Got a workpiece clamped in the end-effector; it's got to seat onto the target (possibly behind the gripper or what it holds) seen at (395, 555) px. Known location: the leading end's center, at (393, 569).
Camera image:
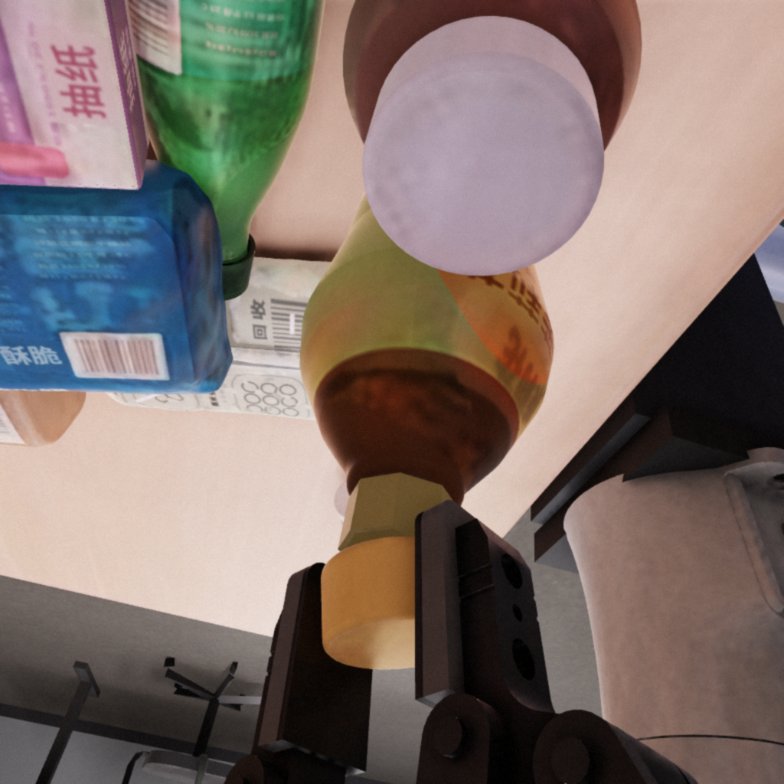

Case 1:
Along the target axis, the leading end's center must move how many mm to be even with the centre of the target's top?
3 mm

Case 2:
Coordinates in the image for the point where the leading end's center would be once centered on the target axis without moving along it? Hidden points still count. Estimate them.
(393, 569)

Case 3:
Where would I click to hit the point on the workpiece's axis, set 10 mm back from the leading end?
(397, 615)

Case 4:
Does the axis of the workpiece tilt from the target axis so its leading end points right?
No

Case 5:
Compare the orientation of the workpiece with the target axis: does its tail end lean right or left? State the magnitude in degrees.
12 degrees right

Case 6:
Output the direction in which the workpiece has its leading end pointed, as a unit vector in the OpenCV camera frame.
[-0.07, -0.75, 0.66]

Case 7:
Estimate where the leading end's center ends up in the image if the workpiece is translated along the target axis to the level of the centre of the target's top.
(395, 554)

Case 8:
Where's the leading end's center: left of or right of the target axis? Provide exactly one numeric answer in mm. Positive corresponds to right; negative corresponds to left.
0

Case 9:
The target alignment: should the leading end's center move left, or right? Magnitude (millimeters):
0 mm
